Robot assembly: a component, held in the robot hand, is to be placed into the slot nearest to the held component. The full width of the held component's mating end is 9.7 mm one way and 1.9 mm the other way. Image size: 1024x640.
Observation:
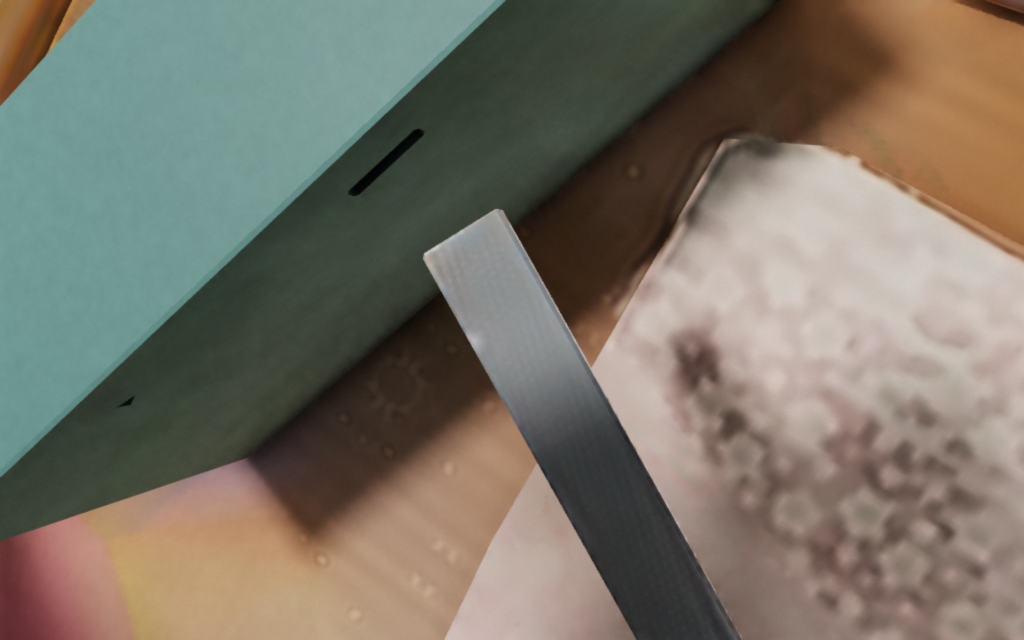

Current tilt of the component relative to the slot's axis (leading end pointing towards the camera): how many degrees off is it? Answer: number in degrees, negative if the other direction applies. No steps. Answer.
8

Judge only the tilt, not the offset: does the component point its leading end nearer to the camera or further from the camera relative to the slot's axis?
nearer

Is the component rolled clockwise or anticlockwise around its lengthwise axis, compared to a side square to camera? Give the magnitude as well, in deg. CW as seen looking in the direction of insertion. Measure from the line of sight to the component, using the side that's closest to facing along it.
anticlockwise, 15°

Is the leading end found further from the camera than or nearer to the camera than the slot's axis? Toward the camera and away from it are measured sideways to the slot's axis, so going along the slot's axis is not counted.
nearer

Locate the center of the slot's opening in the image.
(385, 163)

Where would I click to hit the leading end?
(460, 230)

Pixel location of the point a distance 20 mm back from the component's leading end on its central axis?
(557, 402)

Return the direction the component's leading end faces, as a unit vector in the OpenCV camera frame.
[-0.49, -0.87, 0.00]

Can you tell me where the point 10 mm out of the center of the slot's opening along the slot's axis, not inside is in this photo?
(441, 235)

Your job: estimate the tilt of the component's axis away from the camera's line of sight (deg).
84°

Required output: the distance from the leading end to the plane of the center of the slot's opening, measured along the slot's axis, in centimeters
1.17 cm

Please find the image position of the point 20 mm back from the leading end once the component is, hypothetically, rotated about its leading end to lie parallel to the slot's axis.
(580, 387)

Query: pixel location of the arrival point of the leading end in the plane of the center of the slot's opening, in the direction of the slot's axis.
(393, 143)

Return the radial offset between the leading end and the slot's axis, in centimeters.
0.39 cm
